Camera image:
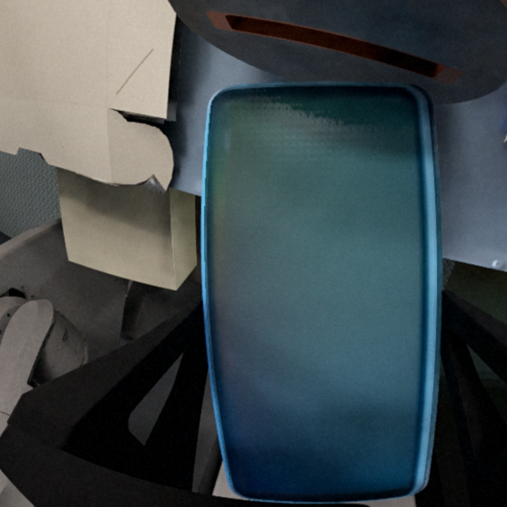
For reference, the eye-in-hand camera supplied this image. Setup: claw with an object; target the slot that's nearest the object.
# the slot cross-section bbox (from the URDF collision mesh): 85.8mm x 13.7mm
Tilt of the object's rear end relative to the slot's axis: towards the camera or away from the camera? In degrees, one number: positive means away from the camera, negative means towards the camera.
-9
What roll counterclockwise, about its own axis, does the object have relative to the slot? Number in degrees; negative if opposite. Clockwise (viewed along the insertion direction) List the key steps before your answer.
Across its leading end, its midline runs from [223, 90] to [417, 88]
Matched to the slot, that would run from [223, 89] to [416, 89]
So it's rolled about 1° counterclockwise
So: +1
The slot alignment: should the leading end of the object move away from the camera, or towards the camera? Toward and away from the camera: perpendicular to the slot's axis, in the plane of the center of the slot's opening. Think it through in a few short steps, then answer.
Leading end at [320, 86], slot at [332, 41]
Gap along the axis ≈ 17.5 mm
Pushed straight in, it lands at [332, 47]
Its miss has a component of 5.2 px away from the camera
Scale that way ≈ 1.06 px/mm
Offset = 5.2 / 1.06 = 4.9 mm
So: towards
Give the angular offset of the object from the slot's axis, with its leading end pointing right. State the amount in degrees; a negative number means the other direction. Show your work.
Leading end at [320, 86]
50 mm back along its center line: [321, 219]
If it were straight, that would be at [286, 214]
The difference has a component of 33.8 px right
At about 2.78 px/mm, that's 33.8 / 2.78 = 12.2 mm
Its rear end leans asin(12.2 / 50) = 14° that way, so its leading end points left
So: -14
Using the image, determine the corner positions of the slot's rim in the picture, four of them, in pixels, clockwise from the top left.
[223, 14], [445, 66], [434, 78], [232, 29]
